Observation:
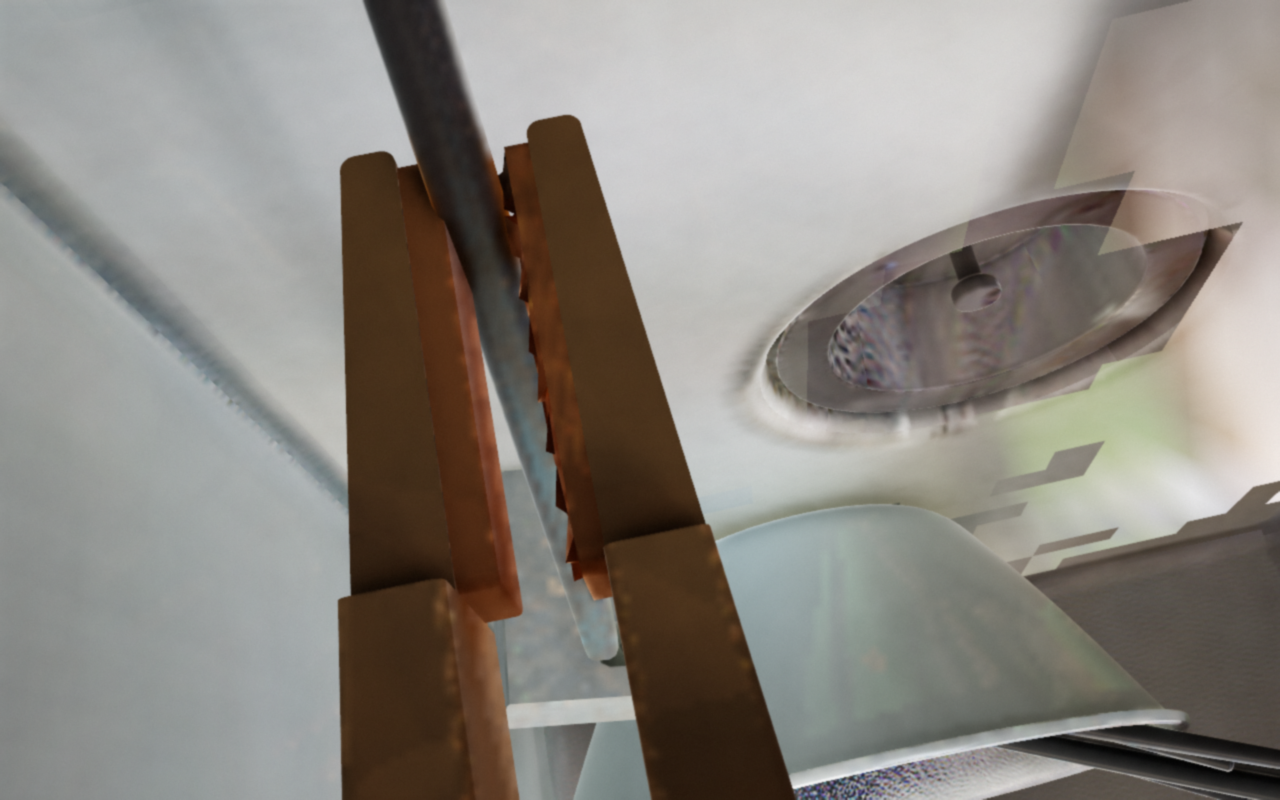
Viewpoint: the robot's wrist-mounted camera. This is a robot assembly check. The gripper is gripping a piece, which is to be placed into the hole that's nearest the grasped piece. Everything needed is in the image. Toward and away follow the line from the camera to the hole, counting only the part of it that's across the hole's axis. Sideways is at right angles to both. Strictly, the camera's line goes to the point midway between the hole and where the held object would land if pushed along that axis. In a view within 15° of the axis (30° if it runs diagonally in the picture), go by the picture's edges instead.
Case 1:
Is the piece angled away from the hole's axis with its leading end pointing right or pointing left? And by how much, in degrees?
right, 8°
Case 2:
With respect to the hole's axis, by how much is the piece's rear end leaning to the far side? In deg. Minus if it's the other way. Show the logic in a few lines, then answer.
Leading end at (601, 642)
50 mm back along its center line: (585, 591)
If it were straight, that would be at (640, 569)
The difference has a component of 43.2 px to the near side
At about 5.14 px/mm, that's 43.2 / 5.14 = 8.4 mm
Its rear end leans asin(8.4 / 50) = 10° that way, so its leading end points to the far side
Final answer: -10
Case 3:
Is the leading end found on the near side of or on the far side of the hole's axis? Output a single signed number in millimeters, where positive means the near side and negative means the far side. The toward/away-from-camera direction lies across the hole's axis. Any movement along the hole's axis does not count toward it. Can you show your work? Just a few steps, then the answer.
Leading end at (601, 642), hole at (616, 643)
Gap along the axis ≈ 22.2 mm
Pushed straight in, it lands at (588, 668)
Its miss has a component of 35.4 px to the near side
Scale that way ≈ 4.08 px/mm
Offset = 35.4 / 4.08 = 8.7 mm
Final answer: 8.7
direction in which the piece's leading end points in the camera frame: [0.03, 0.37, 0.93]
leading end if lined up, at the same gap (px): (632, 616)
